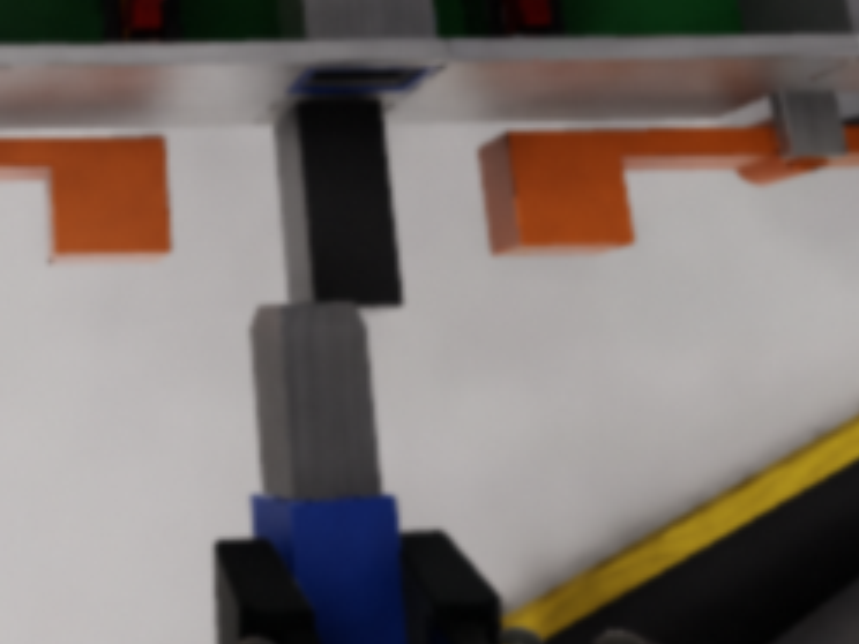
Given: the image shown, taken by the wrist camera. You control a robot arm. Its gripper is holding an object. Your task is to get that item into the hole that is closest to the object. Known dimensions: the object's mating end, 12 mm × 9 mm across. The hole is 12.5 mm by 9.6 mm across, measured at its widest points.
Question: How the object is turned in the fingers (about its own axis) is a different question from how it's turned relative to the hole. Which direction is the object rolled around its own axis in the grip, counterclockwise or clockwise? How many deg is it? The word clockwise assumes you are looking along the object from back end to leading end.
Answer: 13 degrees clockwise
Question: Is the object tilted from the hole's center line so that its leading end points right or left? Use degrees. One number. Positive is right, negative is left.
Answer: 0
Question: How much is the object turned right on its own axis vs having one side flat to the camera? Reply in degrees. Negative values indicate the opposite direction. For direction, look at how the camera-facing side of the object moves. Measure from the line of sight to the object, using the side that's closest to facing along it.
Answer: 25
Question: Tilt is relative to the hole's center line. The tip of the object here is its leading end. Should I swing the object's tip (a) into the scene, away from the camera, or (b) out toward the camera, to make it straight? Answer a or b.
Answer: a
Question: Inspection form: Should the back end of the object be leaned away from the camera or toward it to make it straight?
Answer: The back end should be leaned 5° toward the camera.
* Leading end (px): (305, 302)
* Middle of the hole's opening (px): (361, 80)
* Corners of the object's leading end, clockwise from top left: (252, 305), (278, 303), (359, 300), (330, 302)
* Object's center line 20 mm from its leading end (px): (319, 469)
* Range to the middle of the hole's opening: 20.2 cm
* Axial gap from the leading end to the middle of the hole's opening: 28 mm
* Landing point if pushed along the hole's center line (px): (287, 85)
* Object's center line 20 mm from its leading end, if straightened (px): (318, 469)
